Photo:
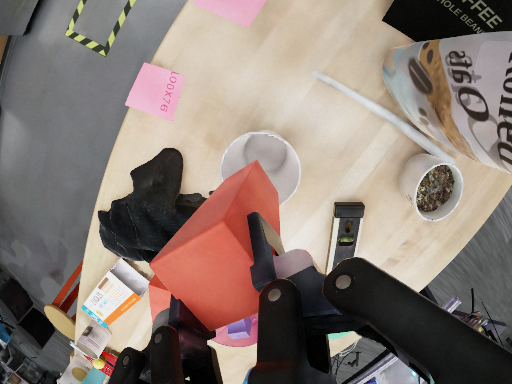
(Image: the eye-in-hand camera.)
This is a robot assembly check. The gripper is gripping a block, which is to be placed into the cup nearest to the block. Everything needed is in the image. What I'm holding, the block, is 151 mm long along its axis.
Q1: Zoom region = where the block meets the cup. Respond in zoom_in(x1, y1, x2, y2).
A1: zoom_in(160, 100, 390, 330)
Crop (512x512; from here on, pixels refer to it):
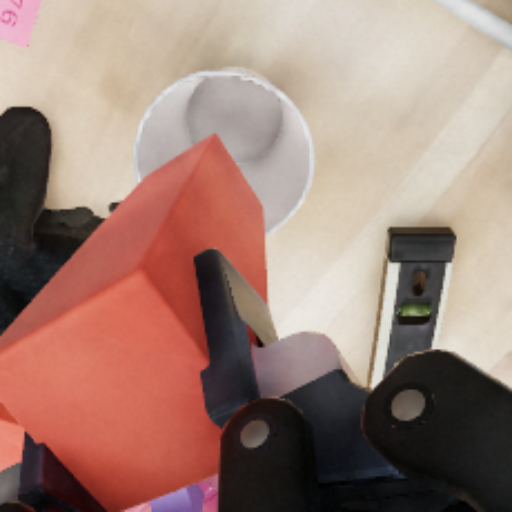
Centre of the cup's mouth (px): [221, 162]
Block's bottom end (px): [203, 192]
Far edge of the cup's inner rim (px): [199, 238]
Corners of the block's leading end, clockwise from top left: [143, 177], [215, 131], [264, 207], [192, 250]
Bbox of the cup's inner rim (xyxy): [137, 76, 308, 241]
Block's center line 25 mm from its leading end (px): [197, 208]
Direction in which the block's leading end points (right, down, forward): [0.07, -0.25, 0.97]
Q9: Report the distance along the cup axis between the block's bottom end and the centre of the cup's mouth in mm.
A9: Can't tell exactly at this size: roughly 0 to 23 mm. A closer look would settle it.
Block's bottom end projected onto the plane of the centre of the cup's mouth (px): [207, 179]
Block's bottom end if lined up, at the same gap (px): [218, 174]
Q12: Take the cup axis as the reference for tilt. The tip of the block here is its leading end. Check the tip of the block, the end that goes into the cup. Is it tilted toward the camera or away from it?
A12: Away from it
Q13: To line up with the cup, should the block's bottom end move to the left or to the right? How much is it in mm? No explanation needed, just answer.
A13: 3.6 mm right
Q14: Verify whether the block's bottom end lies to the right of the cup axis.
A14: No
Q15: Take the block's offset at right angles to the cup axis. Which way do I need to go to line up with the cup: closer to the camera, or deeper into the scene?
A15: Closer to the camera.
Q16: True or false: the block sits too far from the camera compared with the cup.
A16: True
